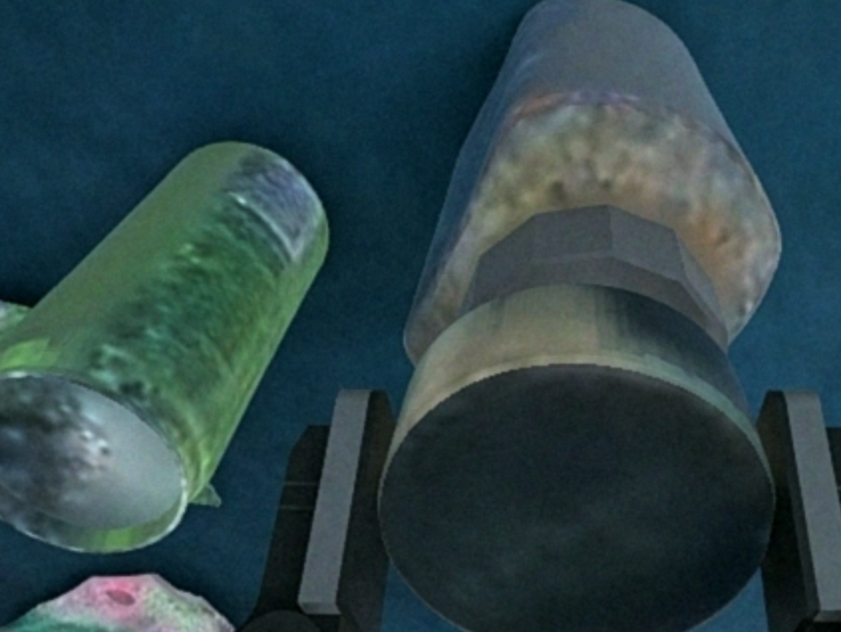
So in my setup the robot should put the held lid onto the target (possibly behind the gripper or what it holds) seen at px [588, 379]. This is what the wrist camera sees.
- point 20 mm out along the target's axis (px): (591, 441)
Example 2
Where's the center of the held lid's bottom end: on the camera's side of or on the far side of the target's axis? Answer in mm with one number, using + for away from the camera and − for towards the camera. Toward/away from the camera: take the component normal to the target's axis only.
0
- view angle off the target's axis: 33 deg
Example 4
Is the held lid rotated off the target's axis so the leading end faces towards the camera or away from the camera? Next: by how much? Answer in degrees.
away, 1 deg
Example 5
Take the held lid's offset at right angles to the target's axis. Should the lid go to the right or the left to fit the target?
It should go to the right.
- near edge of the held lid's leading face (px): (566, 281)
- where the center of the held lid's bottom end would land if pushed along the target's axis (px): (571, 378)
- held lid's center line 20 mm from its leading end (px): (573, 513)
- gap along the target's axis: 19 mm
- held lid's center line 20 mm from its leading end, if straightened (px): (573, 514)
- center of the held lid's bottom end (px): (572, 438)
